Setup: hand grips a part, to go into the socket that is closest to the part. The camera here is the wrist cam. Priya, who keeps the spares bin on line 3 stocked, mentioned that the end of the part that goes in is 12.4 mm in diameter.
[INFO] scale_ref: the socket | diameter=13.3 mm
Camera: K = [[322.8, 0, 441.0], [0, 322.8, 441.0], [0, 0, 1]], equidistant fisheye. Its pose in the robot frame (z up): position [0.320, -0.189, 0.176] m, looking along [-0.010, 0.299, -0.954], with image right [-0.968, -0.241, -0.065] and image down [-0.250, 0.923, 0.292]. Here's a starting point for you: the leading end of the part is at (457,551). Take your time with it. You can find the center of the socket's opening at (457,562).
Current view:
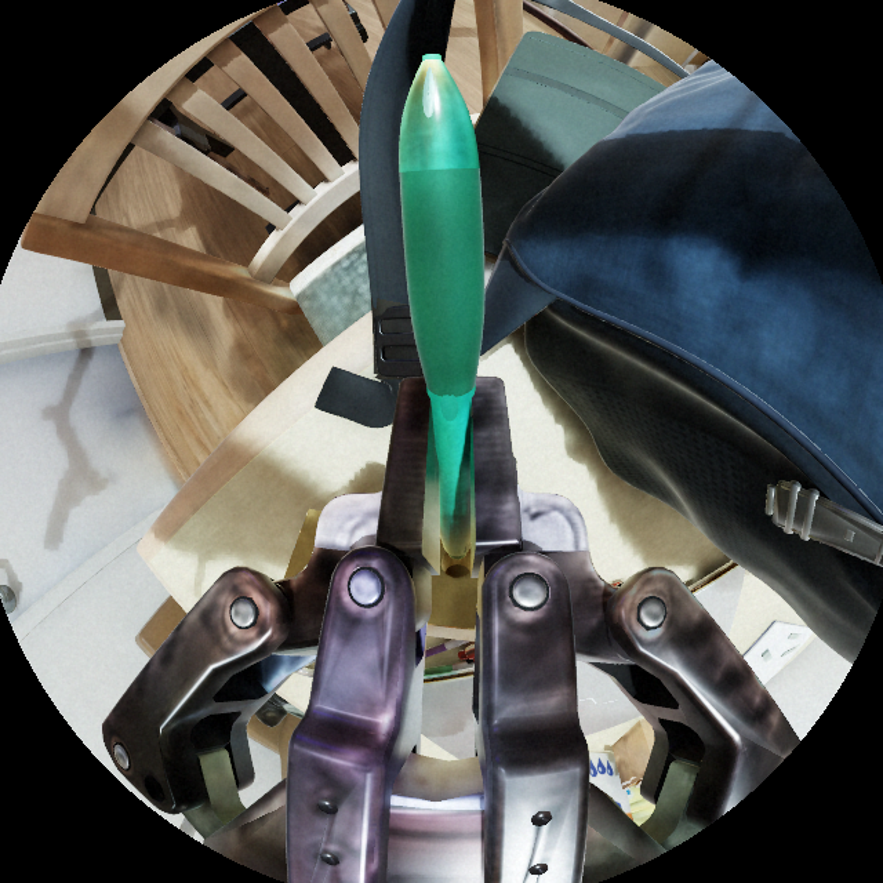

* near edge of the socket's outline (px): (457,577)
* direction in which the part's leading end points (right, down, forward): [0.05, 0.66, 0.75]
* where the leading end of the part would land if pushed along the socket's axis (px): (457,554)
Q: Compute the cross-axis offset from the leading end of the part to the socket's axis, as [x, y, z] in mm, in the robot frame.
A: [-0.5, 1.9, 3.1]
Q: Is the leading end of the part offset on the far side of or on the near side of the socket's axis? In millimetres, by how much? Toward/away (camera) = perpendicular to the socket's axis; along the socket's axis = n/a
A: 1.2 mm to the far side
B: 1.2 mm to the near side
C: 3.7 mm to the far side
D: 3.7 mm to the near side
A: C
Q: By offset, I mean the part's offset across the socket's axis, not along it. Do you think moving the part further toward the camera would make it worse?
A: No
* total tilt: 0°
